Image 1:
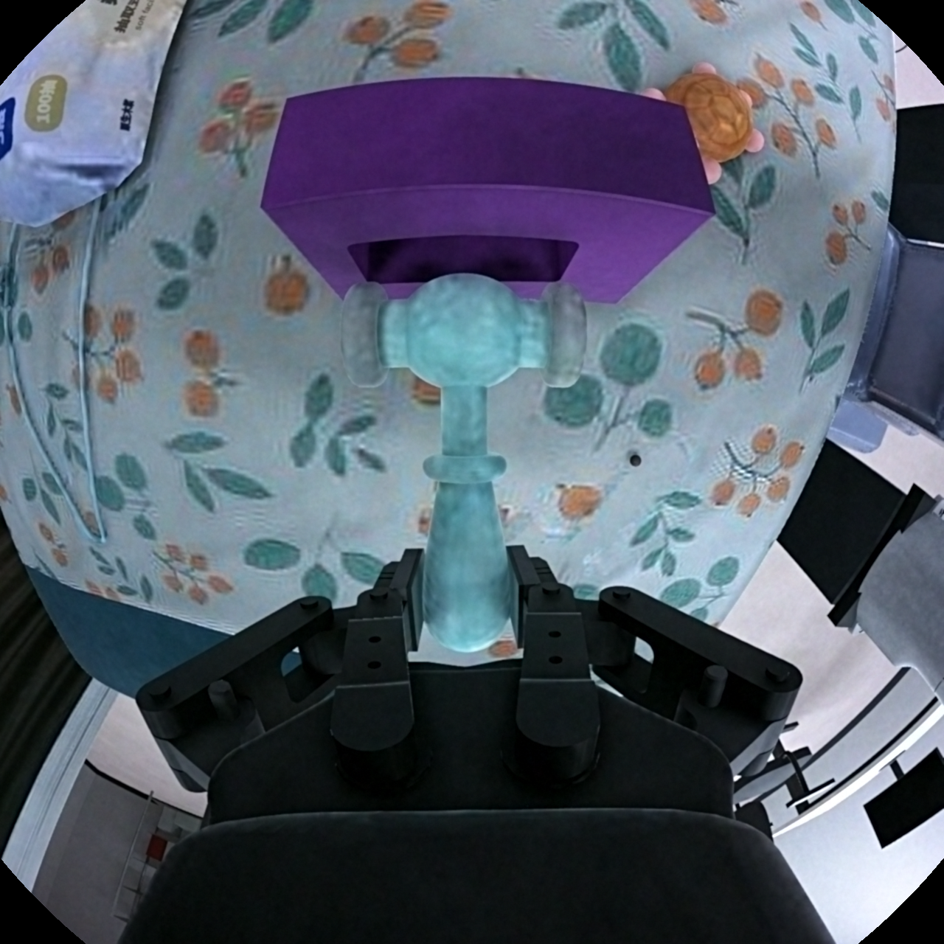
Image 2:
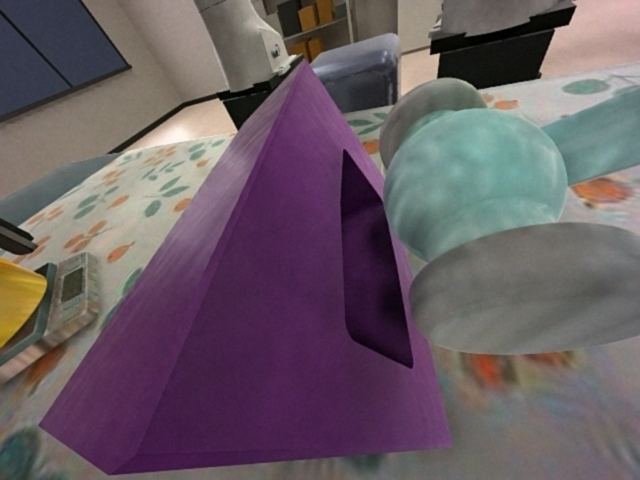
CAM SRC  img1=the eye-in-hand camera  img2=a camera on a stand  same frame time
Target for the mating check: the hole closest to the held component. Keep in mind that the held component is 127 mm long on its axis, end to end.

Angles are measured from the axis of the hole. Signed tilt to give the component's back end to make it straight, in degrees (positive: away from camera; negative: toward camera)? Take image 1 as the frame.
-5°
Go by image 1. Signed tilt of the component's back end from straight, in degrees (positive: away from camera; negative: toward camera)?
+5°
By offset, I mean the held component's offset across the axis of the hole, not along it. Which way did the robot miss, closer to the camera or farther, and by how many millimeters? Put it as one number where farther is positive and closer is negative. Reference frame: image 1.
-6 mm
